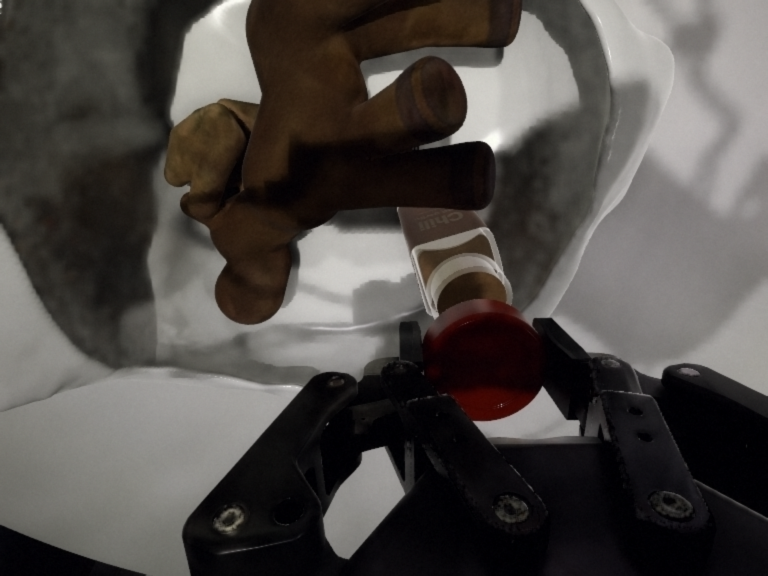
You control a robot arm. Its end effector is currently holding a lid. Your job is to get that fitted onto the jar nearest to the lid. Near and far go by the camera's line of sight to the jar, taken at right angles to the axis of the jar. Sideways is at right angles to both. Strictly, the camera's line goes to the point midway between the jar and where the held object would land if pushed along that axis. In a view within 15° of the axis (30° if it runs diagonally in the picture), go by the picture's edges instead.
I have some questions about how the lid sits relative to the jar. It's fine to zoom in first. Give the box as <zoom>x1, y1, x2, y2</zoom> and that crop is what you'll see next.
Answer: <zoom>360, 230, 560, 430</zoom>
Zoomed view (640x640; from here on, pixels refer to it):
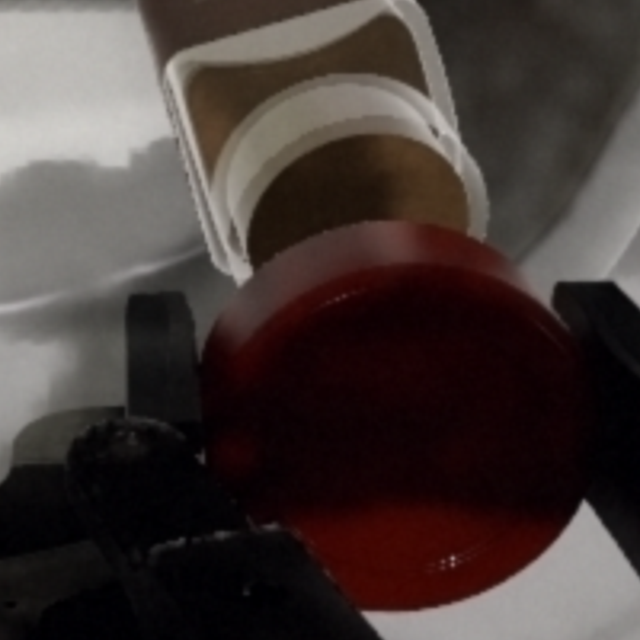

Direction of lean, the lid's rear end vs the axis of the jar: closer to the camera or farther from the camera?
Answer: Closer

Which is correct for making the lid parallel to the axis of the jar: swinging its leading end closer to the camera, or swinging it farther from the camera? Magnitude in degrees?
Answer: Closer, 12°
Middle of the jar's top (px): (359, 233)
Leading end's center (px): (378, 389)
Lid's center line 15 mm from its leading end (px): (405, 451)
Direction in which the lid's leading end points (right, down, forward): [0.02, -0.31, 0.95]
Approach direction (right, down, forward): [-0.07, -0.49, 0.87]
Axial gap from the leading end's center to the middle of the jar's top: 36 mm
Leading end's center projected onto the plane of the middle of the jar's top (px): (312, 236)
